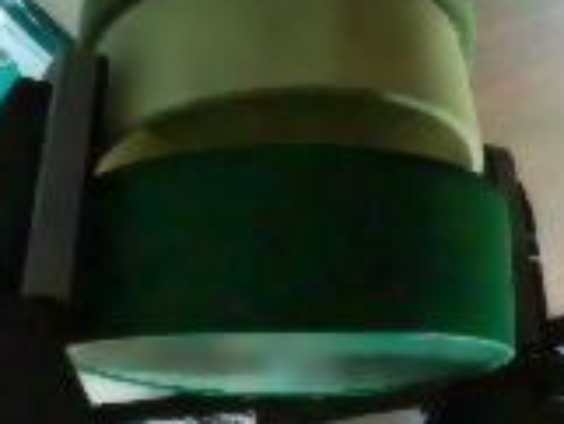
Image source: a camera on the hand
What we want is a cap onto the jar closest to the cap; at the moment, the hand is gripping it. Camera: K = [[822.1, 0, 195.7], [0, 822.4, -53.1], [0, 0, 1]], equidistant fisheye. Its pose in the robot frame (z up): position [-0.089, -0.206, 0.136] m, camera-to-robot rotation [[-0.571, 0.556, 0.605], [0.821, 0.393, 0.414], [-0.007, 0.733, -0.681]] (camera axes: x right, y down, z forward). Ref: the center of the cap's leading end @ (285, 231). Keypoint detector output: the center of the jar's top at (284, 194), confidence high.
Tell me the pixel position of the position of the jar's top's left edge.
(86, 201)
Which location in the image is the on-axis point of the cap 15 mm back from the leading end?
(284, 324)
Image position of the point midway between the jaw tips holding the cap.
(285, 125)
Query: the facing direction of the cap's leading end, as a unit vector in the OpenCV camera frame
[0.05, -0.79, 0.61]
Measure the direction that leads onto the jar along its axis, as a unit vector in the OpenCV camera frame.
[0.01, -0.73, 0.68]
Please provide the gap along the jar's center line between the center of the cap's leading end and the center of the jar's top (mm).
4.5
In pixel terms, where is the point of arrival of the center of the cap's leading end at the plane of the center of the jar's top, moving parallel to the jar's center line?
(283, 205)
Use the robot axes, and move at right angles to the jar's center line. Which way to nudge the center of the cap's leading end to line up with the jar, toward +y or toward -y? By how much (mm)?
2.5 mm -y
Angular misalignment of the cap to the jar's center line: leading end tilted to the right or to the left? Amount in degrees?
3° right
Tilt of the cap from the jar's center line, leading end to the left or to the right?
Right
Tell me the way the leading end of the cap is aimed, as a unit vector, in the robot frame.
[-0.10, -0.02, -0.99]
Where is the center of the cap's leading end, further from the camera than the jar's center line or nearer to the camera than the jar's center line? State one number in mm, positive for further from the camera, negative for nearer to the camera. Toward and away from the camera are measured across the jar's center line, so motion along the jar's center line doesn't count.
+4.1
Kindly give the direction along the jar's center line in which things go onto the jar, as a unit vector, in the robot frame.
[0.00, 0.00, -1.00]
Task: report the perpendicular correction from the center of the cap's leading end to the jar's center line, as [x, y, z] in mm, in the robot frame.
[-3.2, -2.5, 0.0]
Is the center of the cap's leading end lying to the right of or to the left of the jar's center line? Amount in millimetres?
0.2 mm left
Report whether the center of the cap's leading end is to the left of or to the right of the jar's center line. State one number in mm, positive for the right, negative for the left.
-0.2
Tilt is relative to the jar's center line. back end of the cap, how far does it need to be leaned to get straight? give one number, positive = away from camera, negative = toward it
-5°
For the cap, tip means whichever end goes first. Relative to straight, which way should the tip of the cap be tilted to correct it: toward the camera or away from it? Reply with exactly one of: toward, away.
away
